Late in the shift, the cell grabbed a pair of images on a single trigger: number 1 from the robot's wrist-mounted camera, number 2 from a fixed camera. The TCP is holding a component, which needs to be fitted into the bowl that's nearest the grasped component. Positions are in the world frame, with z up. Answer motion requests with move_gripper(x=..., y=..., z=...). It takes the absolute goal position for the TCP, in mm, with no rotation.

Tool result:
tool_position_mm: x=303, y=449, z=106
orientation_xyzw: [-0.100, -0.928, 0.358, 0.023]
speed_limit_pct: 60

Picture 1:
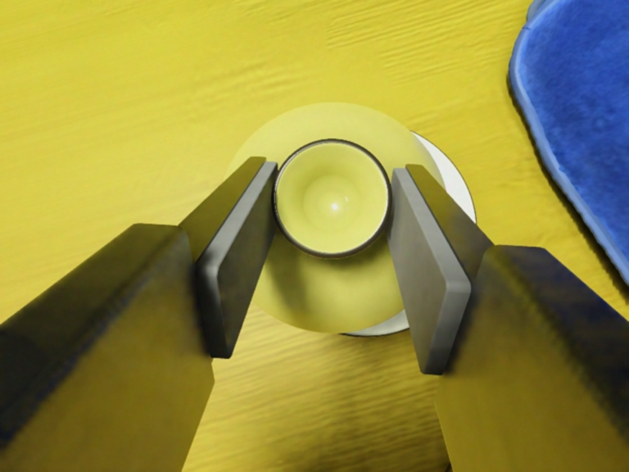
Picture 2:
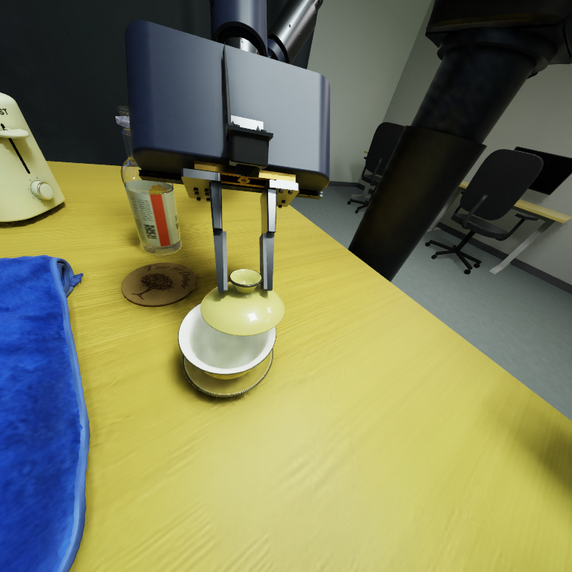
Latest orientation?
[-0.100, -0.928, 0.358, 0.023]
